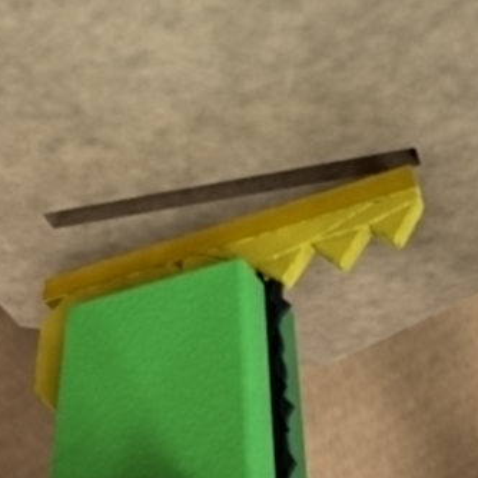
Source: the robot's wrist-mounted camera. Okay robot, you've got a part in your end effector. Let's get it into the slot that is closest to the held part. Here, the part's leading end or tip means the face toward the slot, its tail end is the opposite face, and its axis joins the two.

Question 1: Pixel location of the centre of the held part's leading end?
x=220, y=230

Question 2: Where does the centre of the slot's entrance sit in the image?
x=222, y=190

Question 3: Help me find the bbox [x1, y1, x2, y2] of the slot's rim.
[41, 146, 421, 229]

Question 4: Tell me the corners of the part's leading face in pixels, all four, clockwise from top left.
x=43, y=278, x=410, y=162, x=417, y=177, x=55, y=289

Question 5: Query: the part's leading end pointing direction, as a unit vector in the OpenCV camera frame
[-0.03, -0.73, 0.69]

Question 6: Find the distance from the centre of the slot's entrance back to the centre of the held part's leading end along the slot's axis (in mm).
7

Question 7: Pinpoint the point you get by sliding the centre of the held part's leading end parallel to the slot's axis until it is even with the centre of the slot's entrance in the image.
x=223, y=188

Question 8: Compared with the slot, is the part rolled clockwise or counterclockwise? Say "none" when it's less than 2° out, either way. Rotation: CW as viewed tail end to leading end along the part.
Counterclockwise

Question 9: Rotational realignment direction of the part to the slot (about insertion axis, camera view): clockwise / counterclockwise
clockwise

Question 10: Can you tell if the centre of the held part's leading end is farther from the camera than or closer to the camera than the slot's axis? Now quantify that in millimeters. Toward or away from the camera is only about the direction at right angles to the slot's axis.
0 mm

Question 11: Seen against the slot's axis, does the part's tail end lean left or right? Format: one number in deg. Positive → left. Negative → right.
-5

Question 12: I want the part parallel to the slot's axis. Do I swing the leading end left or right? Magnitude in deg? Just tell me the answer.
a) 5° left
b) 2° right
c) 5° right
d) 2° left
c

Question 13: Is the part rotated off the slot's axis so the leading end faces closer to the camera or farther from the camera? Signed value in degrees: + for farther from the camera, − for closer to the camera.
+1

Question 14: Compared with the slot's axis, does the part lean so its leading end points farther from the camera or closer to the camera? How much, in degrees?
1° farther
